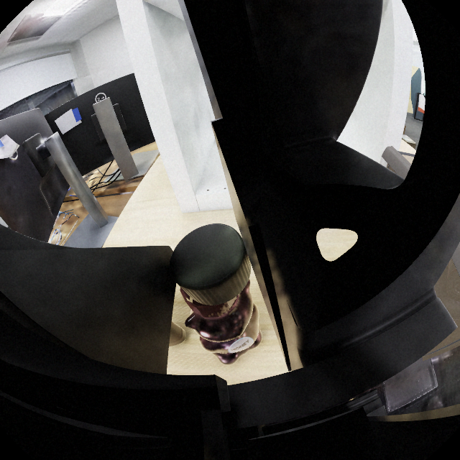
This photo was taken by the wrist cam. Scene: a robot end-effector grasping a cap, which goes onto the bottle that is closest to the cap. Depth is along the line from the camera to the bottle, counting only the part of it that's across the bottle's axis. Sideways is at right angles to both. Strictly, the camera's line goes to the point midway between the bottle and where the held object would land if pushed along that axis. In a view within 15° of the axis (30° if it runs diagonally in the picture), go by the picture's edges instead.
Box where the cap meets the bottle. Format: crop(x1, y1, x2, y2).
crop(160, 200, 330, 370)
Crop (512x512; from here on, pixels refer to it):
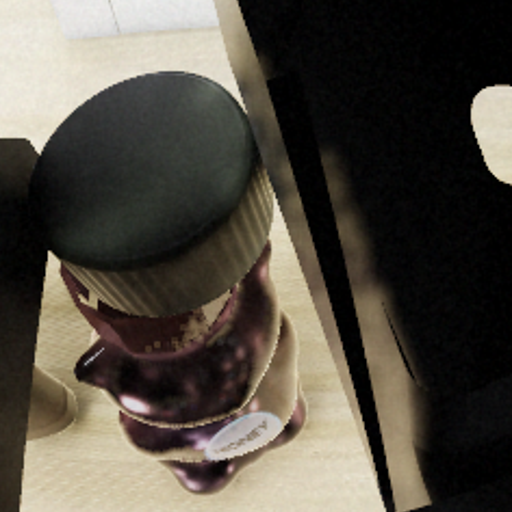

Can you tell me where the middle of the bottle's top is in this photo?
(138, 249)

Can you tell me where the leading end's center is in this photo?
(168, 215)

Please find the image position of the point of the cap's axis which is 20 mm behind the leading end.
(129, 157)

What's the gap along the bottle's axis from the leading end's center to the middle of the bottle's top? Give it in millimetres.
14 mm

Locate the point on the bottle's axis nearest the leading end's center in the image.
(120, 211)

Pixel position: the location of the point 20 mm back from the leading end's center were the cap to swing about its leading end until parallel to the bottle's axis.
(143, 145)

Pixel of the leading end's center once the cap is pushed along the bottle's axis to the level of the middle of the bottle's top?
(183, 254)

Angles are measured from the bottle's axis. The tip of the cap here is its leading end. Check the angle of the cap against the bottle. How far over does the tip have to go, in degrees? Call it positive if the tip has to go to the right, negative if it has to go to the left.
-8°

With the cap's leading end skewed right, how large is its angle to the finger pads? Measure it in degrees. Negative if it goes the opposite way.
0

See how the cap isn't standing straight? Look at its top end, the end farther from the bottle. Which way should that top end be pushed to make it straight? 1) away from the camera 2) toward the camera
1

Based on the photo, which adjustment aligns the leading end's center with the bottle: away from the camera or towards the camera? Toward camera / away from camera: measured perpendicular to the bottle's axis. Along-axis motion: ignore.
away

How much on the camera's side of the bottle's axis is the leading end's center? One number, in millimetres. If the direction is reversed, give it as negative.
5

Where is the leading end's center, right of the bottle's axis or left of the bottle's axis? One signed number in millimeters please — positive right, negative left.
8

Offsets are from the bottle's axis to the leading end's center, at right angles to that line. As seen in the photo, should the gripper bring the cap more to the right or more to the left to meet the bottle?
It should bring it more to the left.

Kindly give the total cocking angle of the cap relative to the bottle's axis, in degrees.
8 degrees
